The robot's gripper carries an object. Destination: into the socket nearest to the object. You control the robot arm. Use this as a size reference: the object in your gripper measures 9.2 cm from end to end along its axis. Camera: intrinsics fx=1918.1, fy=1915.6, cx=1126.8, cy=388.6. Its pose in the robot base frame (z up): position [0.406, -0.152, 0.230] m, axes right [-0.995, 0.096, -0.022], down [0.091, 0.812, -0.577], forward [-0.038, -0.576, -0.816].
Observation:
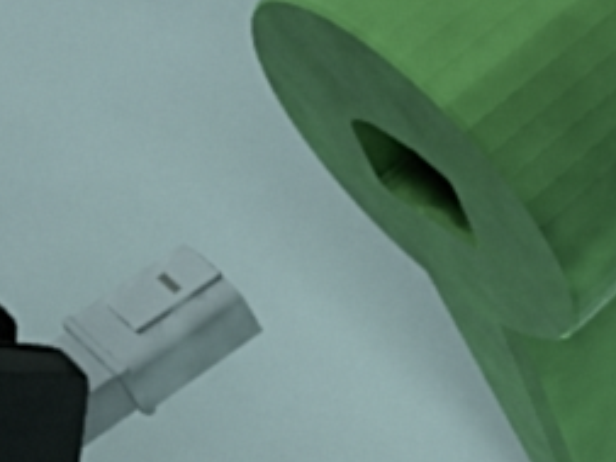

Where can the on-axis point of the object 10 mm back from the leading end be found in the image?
[137, 340]
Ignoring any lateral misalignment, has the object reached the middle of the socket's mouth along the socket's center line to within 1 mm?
No
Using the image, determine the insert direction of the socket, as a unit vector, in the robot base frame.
[-0.66, -0.75, 0.00]
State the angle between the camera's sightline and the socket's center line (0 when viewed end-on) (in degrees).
73
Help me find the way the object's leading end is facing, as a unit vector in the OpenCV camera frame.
[0.68, -0.60, 0.42]
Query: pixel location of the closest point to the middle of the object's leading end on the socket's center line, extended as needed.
[263, 302]
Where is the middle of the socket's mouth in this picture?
[412, 179]
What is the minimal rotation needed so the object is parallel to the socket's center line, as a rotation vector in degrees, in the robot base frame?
[0, 0, 7]
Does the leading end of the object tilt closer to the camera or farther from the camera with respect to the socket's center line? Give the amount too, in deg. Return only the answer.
5° closer
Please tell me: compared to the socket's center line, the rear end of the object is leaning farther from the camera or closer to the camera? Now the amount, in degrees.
5° farther
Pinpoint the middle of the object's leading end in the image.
[224, 283]
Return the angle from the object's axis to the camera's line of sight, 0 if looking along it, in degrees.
83
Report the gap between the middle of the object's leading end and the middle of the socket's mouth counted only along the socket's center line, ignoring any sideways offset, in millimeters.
20
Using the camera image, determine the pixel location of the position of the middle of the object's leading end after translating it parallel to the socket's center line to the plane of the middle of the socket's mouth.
[371, 164]
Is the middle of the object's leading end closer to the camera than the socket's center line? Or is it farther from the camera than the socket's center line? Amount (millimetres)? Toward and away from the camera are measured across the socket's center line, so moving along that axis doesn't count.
7 mm farther
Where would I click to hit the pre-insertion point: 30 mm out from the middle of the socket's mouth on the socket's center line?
[184, 366]
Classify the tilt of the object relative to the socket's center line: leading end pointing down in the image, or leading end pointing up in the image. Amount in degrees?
6° down
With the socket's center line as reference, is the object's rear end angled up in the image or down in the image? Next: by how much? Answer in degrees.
6° up
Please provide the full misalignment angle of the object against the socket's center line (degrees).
7
